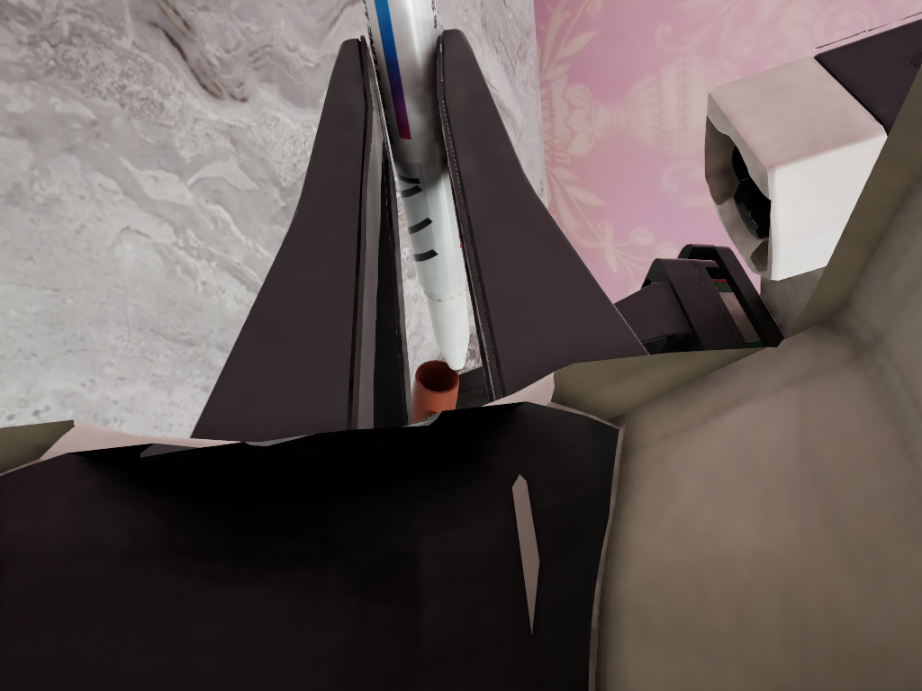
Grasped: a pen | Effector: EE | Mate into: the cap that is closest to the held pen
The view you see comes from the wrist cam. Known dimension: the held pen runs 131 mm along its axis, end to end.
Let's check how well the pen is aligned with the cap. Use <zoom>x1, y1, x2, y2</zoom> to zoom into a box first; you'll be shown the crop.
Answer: <zoom>390, 290, 540, 440</zoom>
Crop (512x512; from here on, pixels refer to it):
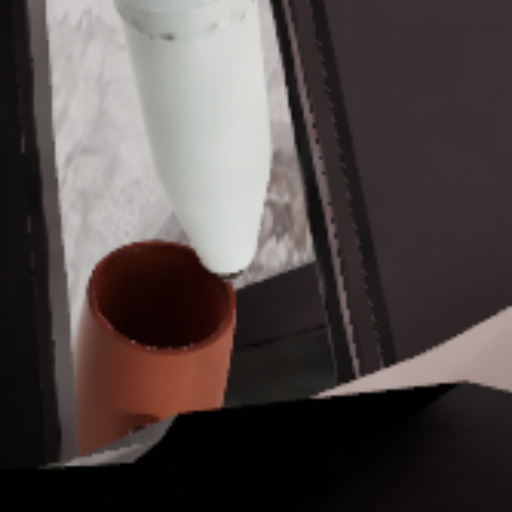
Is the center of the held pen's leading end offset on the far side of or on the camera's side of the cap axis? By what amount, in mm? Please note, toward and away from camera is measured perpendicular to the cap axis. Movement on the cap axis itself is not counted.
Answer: camera's side, 1.2 mm
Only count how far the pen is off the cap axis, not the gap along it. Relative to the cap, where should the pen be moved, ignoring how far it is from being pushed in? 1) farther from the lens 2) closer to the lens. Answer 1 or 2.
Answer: 1
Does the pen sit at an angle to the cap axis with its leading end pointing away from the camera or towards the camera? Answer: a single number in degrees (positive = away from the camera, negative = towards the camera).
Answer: 5.7
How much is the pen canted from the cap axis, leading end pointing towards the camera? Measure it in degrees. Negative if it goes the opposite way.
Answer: -5.7
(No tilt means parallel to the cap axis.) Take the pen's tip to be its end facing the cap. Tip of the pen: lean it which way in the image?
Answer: Left
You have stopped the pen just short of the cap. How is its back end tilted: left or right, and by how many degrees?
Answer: Left, 13.0°
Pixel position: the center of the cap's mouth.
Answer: [162, 295]
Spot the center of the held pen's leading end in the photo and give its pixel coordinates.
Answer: [230, 275]
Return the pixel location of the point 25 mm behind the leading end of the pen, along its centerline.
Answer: [191, 28]
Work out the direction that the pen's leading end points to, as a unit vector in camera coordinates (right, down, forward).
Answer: [0.09, 0.63, 0.77]
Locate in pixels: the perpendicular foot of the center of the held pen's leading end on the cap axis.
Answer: [170, 250]
